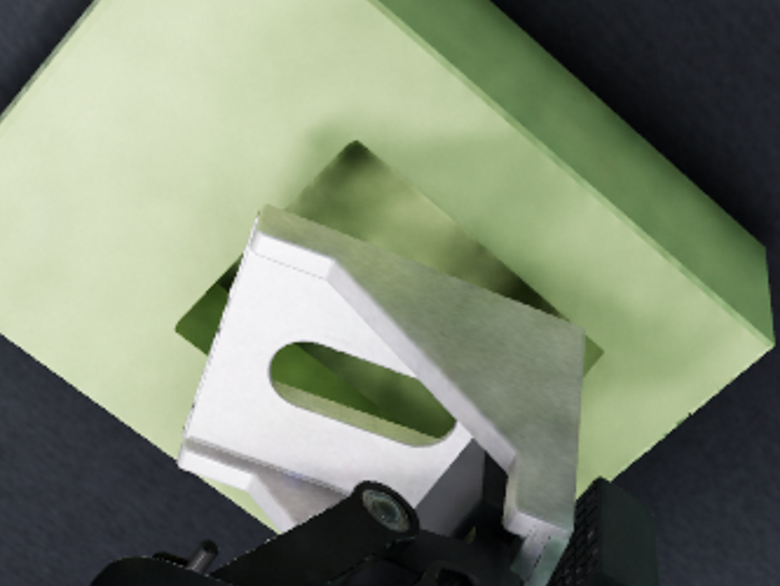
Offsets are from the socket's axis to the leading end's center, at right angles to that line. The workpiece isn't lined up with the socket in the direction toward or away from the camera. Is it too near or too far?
Too near

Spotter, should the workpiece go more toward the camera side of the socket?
No

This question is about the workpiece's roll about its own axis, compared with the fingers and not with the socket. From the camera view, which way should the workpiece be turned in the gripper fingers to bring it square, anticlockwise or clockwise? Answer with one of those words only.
clockwise

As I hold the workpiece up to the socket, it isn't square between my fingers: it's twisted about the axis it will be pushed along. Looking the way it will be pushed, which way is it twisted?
Counterclockwise

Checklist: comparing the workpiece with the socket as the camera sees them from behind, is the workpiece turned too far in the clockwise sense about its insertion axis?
No
